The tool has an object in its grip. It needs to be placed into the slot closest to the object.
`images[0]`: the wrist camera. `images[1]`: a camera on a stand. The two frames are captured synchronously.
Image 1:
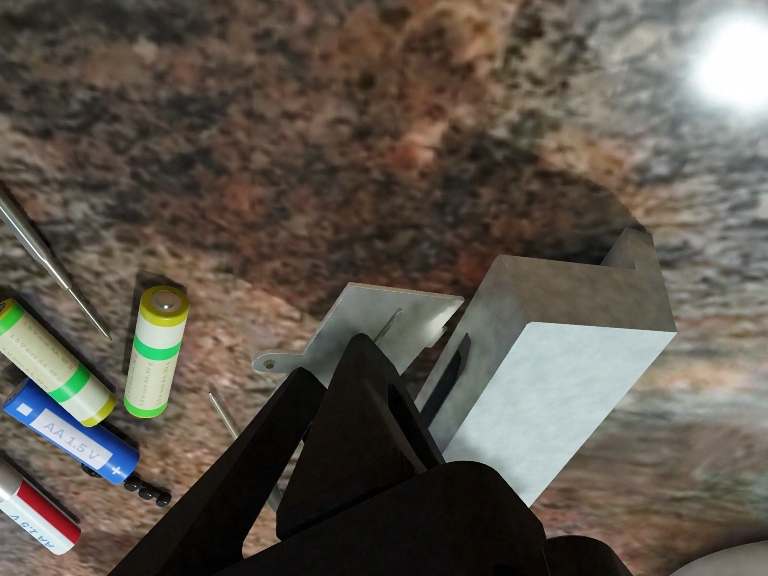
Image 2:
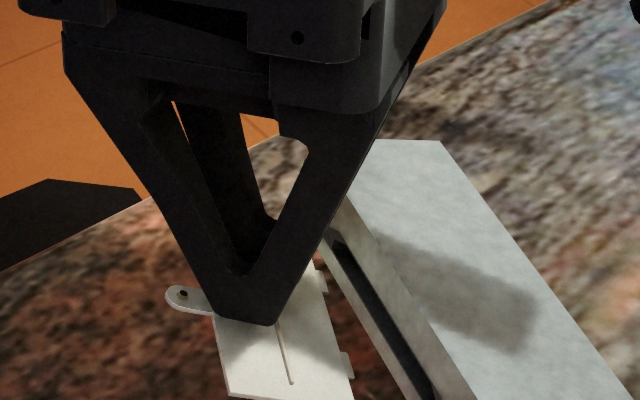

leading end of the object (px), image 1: (410, 370)
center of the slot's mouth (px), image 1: (417, 431)
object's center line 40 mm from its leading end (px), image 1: (269, 361)
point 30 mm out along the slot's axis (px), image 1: (306, 431)
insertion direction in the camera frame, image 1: [0.92, 0.08, 0.38]
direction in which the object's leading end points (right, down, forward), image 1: [0.84, 0.11, 0.54]
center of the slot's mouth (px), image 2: (382, 319)
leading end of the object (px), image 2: (337, 323)
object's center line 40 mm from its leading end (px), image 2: (181, 297)
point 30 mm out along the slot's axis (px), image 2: (265, 323)
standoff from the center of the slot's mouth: 3.3 mm
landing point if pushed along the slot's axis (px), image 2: (349, 322)
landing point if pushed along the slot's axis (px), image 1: (422, 370)
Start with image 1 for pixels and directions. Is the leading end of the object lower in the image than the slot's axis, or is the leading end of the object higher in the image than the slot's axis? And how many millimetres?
higher, 15.9 mm
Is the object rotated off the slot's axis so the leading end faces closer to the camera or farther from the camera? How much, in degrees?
farther, 10 degrees
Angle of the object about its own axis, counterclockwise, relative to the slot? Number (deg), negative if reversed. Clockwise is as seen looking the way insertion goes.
-4
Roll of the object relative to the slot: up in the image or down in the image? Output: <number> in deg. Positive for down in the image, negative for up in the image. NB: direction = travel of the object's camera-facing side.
+4
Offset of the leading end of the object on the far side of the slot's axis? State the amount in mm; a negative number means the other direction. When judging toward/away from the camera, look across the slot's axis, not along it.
-2.4
